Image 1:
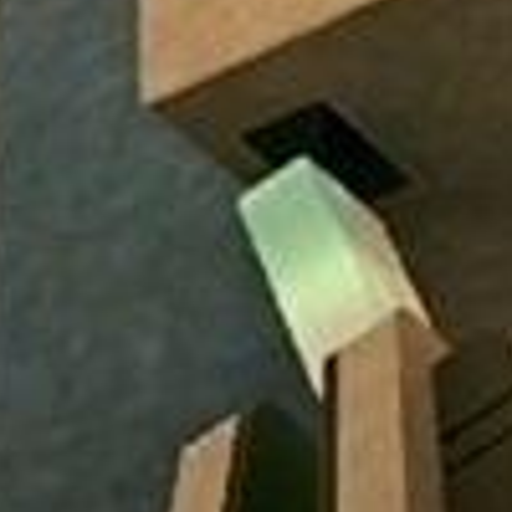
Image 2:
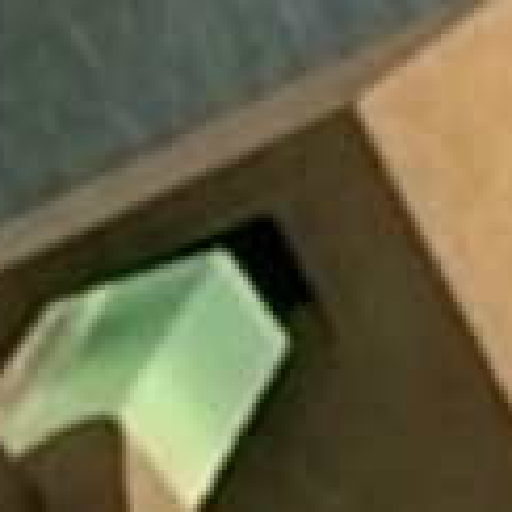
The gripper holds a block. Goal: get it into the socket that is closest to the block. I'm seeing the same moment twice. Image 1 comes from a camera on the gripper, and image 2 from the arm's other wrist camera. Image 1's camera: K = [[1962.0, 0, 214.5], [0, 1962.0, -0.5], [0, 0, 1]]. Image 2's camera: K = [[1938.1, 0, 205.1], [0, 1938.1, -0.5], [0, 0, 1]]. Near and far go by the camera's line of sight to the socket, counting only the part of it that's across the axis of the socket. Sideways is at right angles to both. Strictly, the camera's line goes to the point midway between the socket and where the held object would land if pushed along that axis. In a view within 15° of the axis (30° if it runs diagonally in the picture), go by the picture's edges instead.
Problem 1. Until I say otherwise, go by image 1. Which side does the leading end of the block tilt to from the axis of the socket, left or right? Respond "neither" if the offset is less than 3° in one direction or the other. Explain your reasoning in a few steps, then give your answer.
Leading end at [309, 209]
10 mm back along its center line: [348, 297]
If it were straight, that would be at [316, 306]
The difference has a component of 32.9 px right
At about 11.73 px/mm, that's 32.9 / 11.73 = 2.8 mm
Its back end leans asin(2.8 / 10) = 16° that way, so its leading end points left
Answer: Left
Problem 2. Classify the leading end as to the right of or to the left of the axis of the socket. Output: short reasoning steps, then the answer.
Leading end at [309, 209], socket at [327, 160]
Gap along the axis ≈ 5.3 mm
Pushed straight in, it lands at [305, 160]
Its miss has a component of 22.2 px left
Scale that way ≈ 11.06 px/mm
Offset = 22.2 / 11.06 = 2.0 mm
Answer: Left
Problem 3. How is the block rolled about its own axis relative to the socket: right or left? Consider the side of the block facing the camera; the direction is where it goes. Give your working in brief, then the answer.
Across its leading end, its midline runs from [275, 231] to [343, 186]
Matched to the socket, that would run from [276, 232] to [341, 185]
So it's rolled about 3° right
Answer: Right
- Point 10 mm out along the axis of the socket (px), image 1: [335, 253]
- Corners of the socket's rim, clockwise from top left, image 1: [235, 136], [321, 98], [416, 183], [333, 218]
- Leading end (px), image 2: [168, 321]
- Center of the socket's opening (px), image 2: [204, 317]
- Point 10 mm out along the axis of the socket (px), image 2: [127, 382]
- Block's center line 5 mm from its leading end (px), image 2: [133, 375]
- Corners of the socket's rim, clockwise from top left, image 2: [77, 295], [270, 209], [340, 341], [142, 419]
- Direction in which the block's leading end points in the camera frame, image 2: [0.39, -0.50, 0.77]
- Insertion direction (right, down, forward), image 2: [0.45, -0.24, 0.86]
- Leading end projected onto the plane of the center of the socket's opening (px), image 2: [207, 289]
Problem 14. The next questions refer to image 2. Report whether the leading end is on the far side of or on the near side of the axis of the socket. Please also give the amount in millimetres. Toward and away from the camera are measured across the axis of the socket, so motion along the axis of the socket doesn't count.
Near side, 1.6 mm
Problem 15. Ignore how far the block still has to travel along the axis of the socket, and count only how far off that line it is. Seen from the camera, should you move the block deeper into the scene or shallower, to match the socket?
Deeper
